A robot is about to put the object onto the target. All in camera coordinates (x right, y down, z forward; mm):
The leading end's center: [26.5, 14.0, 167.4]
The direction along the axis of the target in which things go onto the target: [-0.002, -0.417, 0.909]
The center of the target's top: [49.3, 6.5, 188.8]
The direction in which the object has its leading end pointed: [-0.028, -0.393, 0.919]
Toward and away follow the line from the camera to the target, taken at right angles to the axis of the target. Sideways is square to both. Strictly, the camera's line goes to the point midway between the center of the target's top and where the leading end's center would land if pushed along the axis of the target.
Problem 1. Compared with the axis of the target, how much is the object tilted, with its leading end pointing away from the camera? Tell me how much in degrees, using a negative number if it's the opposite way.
0.8
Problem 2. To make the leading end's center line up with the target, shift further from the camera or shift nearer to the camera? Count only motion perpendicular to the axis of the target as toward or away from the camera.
Further
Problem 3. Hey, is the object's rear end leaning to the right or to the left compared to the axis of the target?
Right
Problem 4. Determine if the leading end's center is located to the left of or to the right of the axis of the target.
Left
